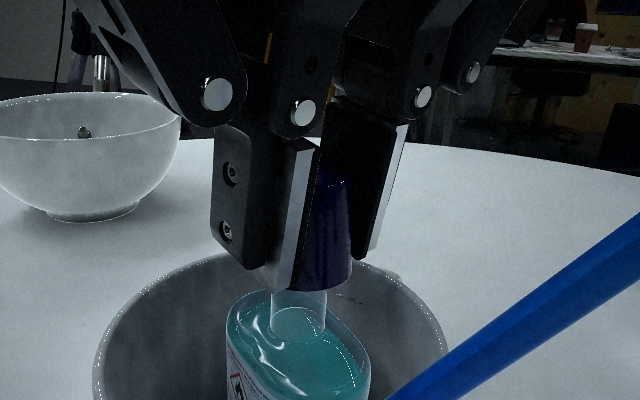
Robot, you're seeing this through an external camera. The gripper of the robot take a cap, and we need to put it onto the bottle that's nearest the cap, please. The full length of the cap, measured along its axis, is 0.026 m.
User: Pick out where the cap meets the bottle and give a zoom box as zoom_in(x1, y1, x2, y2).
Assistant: zoom_in(210, 190, 380, 360)
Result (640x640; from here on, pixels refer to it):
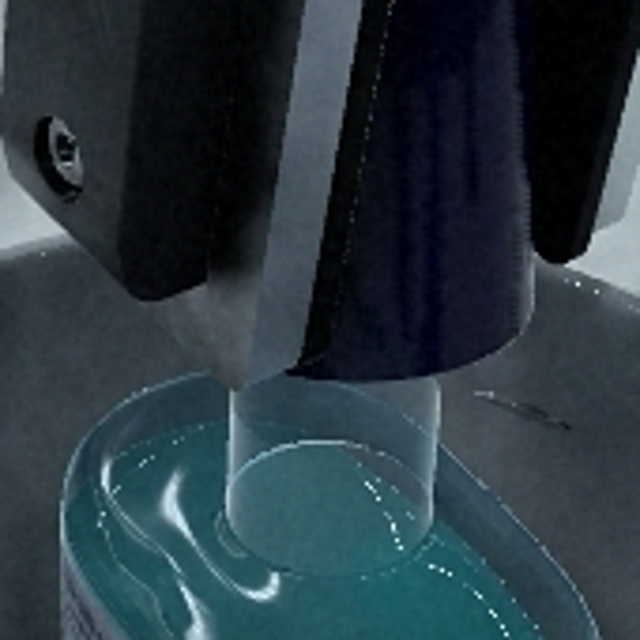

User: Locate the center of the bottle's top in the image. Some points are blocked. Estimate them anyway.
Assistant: [334, 504]

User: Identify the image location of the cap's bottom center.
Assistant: [373, 309]

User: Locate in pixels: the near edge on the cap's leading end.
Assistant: [369, 385]

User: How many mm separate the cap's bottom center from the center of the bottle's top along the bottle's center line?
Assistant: 17.1 mm

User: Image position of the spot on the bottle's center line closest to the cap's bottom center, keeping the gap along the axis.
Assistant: [344, 307]

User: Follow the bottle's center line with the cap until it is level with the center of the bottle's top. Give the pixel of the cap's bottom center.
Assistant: [362, 506]

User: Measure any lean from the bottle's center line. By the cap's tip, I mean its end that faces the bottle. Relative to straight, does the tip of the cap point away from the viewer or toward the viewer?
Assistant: toward

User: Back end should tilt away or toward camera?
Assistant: toward

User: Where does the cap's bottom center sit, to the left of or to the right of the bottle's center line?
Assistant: right

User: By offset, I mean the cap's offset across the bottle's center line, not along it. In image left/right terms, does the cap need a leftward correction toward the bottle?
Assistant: Yes

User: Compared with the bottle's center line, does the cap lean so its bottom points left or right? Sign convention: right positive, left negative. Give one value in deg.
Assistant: 5

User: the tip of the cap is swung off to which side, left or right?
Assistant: right
